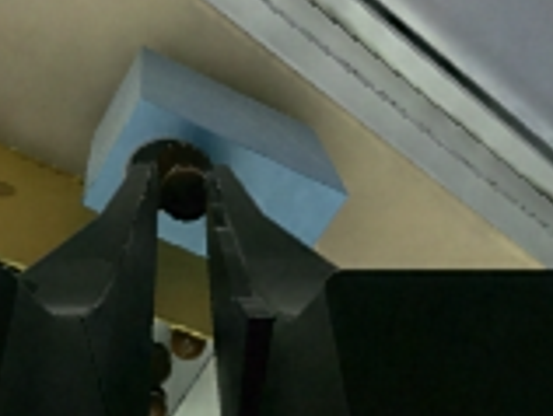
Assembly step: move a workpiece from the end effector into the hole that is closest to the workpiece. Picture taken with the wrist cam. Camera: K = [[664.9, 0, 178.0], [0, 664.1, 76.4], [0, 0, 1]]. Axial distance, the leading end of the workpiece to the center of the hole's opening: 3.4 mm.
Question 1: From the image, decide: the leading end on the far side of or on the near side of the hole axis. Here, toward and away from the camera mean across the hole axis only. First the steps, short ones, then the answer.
Leading end at [181, 173], hole at [165, 175]
Gap along the axis ≈ 3.4 mm
Pushed straight in, it lands at [181, 167]
Its miss has a component of 7.1 px to the near side
Scale that way ≈ 3.44 px/mm
Offset = 7.1 / 3.44 = 2.1 mm
Final answer: Near side

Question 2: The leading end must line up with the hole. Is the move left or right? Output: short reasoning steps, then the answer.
Leading end at [181, 173], hole at [165, 175]
Gap along the axis ≈ 3.4 mm
Pushed straight in, it lands at [181, 167]
Its miss has a component of 15.9 px right
Scale that way ≈ 3.9 px/mm
Offset = 15.9 / 3.9 = 4.1 mm
Final answer: Left

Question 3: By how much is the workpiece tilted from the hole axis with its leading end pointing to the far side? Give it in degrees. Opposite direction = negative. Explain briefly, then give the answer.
Leading end at [181, 173]
20 mm back along its center line: [185, 191]
If it were straight, that would be at [185, 218]
The difference has a component of 24.2 px to the near side
At about 3.89 px/mm, that's 24.2 / 3.89 = 6.2 mm
Its back end leans asin(6.2 / 20) = 18° that way, so its leading end points to the far side
Final answer: 18
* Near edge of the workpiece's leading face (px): [179, 142]
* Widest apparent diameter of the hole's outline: 80 px
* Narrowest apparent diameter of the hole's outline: 70 px
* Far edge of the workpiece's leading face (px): [183, 204]
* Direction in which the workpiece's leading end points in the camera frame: [-0.04, -0.05, 1.00]
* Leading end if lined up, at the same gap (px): [166, 182]
